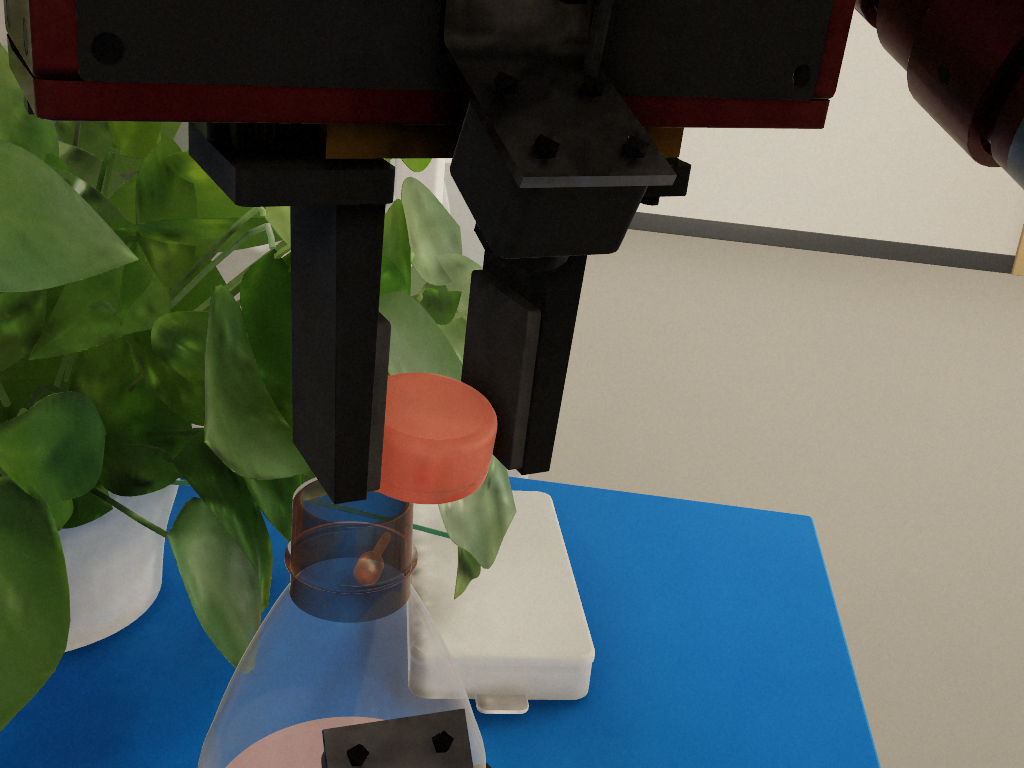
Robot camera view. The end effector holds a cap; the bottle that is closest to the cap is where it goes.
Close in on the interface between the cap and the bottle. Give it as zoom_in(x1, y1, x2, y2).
zoom_in(190, 180, 650, 640)
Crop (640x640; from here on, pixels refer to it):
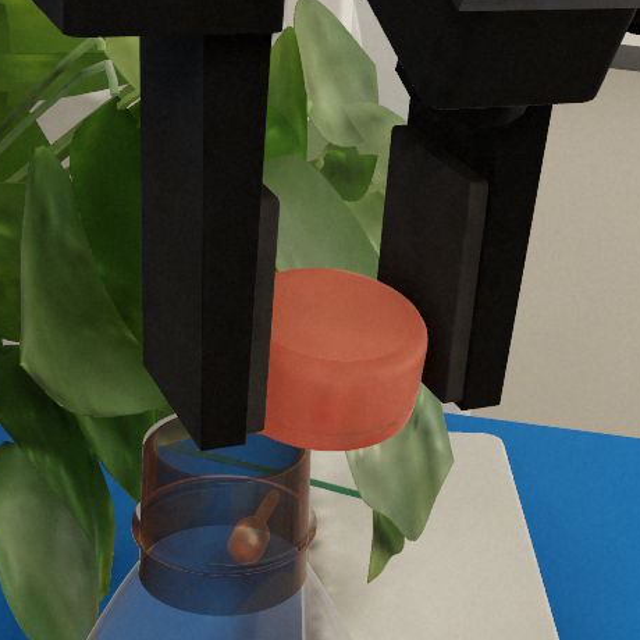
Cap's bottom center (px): (319, 393)
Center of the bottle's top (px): (227, 442)
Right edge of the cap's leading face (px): (413, 402)
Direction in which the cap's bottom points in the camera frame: [-0.17, 0.84, 0.52]
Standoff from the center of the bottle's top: 0.0056 m
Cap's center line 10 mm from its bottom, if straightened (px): (323, 334)
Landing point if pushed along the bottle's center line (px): (317, 425)
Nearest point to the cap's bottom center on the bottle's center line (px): (229, 409)
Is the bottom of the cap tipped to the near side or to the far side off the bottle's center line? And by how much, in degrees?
10° to the far side
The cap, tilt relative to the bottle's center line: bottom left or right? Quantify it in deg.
4° left
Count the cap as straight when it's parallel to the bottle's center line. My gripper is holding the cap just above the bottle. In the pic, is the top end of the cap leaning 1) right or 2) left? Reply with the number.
1
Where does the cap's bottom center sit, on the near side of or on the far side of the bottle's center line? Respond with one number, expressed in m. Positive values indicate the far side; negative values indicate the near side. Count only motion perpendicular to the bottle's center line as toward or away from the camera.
0.0070
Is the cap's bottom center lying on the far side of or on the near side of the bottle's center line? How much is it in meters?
0.0070 m to the far side
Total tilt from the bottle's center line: 11°
